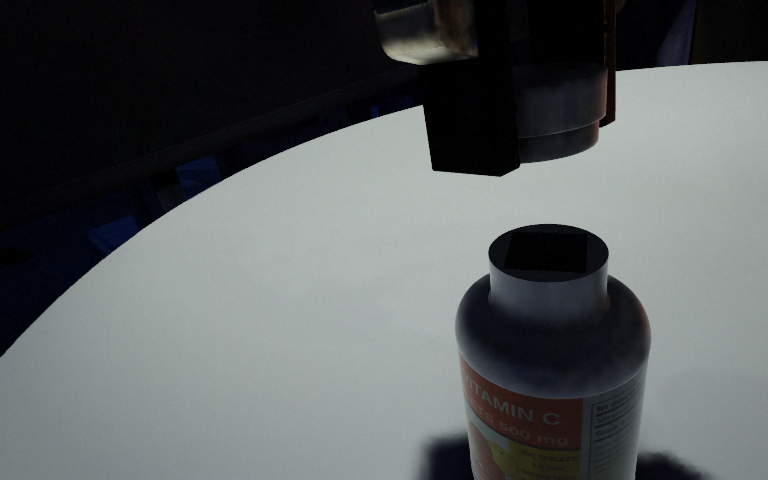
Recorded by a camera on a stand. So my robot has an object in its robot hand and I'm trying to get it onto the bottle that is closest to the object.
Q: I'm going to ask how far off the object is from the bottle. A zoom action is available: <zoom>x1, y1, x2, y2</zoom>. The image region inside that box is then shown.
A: <zoom>340, 0, 680, 340</zoom>
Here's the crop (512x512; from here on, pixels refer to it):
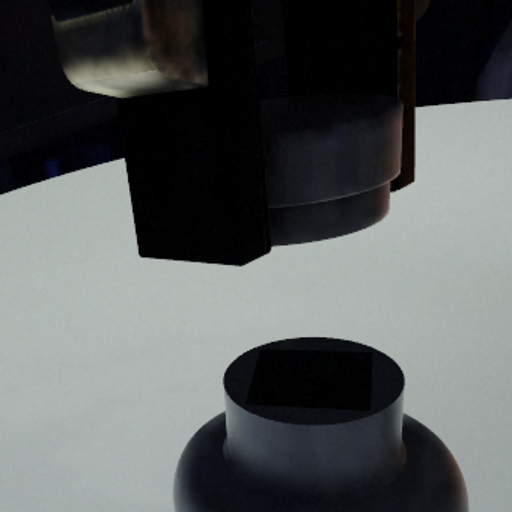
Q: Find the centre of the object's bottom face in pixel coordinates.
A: (276, 214)
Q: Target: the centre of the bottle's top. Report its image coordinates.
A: (310, 376)
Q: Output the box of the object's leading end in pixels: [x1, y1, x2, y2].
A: [171, 188, 389, 247]
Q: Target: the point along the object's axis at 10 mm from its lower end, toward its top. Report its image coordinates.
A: (274, 156)
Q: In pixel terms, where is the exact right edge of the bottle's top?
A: (405, 375)
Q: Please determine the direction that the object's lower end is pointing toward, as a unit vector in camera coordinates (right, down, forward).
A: [0.15, 0.90, 0.41]
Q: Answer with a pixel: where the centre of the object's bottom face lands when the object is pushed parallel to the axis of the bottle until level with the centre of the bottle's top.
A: (281, 364)
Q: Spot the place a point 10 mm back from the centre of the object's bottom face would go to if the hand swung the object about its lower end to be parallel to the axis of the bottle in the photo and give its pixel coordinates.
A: (274, 157)
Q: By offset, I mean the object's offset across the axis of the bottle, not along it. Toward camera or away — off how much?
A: 5.0 mm away from the camera.
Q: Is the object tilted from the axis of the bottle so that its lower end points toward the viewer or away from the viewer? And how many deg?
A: 3° toward
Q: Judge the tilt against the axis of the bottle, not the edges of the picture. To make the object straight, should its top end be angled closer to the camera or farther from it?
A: It should be angled closer to the camera.
